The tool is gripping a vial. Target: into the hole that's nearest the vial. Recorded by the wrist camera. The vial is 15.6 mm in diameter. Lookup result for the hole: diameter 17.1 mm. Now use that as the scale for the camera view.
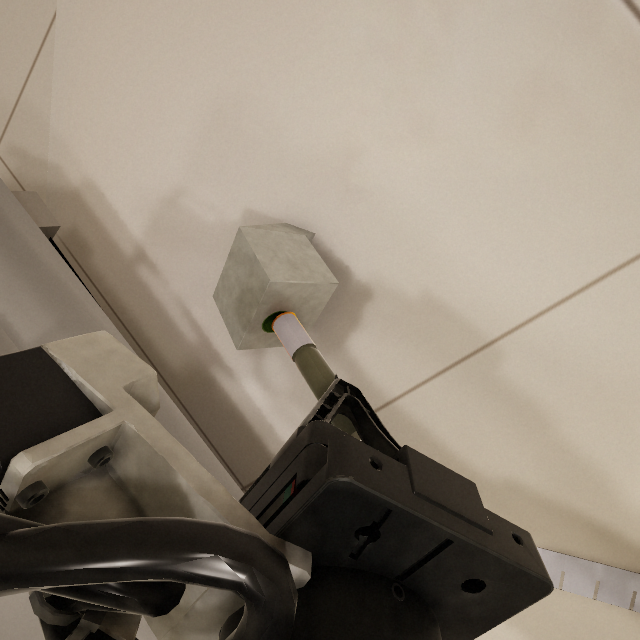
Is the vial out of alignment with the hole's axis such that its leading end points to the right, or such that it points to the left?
Left
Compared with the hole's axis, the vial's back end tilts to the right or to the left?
Right
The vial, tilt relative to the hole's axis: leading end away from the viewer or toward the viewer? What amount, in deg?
Away, 4 deg
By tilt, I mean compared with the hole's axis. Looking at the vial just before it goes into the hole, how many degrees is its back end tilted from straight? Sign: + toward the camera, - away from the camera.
+4°
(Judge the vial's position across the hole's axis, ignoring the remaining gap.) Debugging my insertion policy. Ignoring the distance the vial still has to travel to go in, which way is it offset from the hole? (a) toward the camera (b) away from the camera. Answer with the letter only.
a
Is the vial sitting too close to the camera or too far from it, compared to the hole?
Too close
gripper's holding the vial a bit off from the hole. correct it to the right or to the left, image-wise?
to the left
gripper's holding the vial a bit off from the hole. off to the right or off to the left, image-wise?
to the right
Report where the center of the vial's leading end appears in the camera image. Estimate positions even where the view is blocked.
(284, 322)
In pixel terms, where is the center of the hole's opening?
(276, 321)
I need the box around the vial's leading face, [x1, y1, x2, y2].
[271, 311, 296, 332]
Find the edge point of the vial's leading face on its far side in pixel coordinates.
(288, 329)
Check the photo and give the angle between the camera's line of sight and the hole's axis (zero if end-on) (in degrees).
55 deg
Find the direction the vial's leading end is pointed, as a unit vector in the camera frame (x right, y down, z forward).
[-0.48, -0.65, 0.59]
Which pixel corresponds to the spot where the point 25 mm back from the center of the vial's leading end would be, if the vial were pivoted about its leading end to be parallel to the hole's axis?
(302, 355)
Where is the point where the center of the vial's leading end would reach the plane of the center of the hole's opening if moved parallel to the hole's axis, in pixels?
(281, 317)
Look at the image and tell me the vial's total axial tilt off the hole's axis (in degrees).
5 deg
